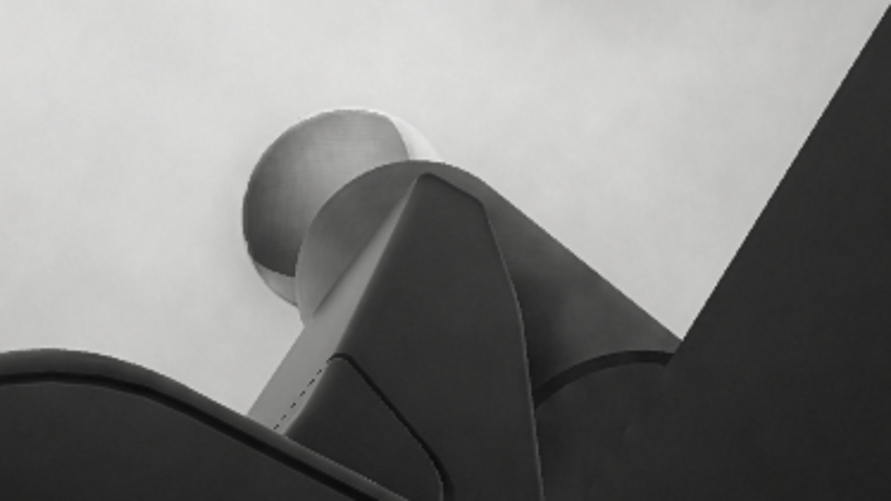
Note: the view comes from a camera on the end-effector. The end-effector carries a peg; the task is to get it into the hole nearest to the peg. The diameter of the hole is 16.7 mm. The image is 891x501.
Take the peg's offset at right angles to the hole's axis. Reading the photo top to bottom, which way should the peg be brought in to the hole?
Toward the bottom
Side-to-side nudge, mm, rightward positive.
2.4 mm
